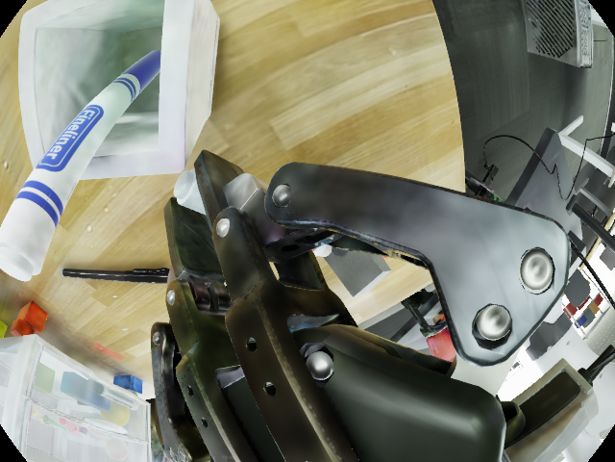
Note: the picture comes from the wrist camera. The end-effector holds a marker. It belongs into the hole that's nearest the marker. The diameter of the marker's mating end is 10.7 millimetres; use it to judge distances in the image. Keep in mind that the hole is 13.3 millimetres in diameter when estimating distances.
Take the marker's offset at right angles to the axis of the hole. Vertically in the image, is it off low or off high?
Low

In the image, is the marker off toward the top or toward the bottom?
Bottom

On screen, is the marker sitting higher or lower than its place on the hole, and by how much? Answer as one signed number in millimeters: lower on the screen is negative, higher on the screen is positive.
-4 mm

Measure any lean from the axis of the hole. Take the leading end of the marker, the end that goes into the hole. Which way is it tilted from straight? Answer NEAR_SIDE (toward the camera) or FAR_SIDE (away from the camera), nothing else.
NEAR_SIDE

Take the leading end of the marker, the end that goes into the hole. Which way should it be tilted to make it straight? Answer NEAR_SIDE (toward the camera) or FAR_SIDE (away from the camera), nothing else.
FAR_SIDE

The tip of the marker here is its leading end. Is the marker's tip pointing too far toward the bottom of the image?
Yes

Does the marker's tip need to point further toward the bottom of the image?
No
